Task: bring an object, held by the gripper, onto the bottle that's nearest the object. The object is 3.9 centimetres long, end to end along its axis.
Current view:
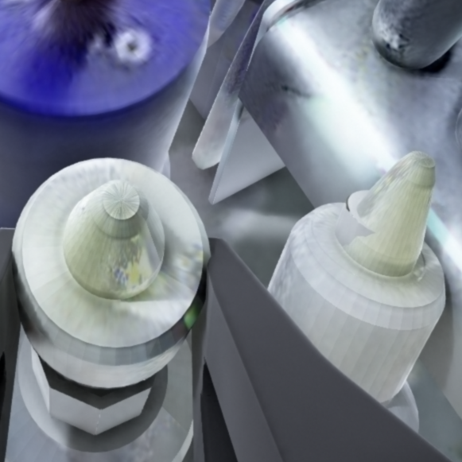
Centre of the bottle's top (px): [100, 334]
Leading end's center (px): [103, 296]
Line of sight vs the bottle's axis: 15 degrees

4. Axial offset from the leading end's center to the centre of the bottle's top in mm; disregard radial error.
Hard to tell when looking along the axis: roughly 0 to 8 mm. A side view would settle it.
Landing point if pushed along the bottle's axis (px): [102, 306]
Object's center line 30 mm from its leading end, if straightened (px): [118, 208]
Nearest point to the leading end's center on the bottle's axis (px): [101, 325]

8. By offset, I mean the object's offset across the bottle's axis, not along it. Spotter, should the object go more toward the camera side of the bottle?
Yes

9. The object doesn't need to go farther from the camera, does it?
No, it doesn't.

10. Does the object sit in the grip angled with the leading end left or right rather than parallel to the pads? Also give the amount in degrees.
Left, 1 degree

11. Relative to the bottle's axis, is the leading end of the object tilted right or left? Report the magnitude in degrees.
Right, 1 degree

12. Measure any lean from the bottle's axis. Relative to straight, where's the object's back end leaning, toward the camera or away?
It's leaning toward the camera.
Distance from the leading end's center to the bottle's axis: 3.7 mm
